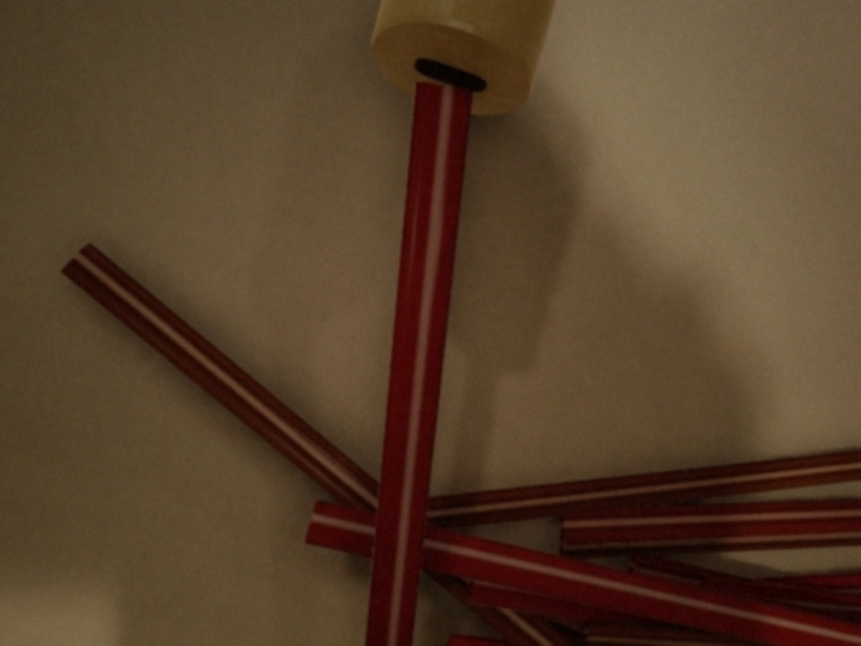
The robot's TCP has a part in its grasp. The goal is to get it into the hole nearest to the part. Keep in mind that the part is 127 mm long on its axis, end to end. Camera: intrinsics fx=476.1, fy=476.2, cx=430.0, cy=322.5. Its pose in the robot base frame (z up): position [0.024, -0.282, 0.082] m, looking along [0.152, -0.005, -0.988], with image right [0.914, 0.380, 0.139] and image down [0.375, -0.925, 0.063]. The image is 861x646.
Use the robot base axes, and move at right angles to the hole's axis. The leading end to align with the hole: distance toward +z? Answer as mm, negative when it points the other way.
-4
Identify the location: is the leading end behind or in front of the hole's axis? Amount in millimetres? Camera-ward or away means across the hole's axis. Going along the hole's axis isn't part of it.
4 mm in front
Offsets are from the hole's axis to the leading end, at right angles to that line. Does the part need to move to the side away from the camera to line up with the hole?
Yes
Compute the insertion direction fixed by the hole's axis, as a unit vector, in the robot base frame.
[-0.13, 0.99, 0.00]
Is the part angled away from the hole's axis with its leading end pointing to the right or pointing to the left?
left
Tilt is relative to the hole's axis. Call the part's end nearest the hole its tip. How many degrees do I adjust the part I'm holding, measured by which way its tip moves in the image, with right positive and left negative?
10°
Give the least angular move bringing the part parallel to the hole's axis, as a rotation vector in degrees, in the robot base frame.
[-7, -1, -10]
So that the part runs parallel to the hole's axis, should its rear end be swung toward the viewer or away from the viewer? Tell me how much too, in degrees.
8° toward
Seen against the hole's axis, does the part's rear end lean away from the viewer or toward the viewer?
away
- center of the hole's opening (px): (450, 75)
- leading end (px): (444, 87)
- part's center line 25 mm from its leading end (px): (420, 324)
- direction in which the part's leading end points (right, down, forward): [0.10, -0.98, -0.17]
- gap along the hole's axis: 3 mm
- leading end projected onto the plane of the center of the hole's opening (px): (452, 58)
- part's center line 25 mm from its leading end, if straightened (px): (382, 321)
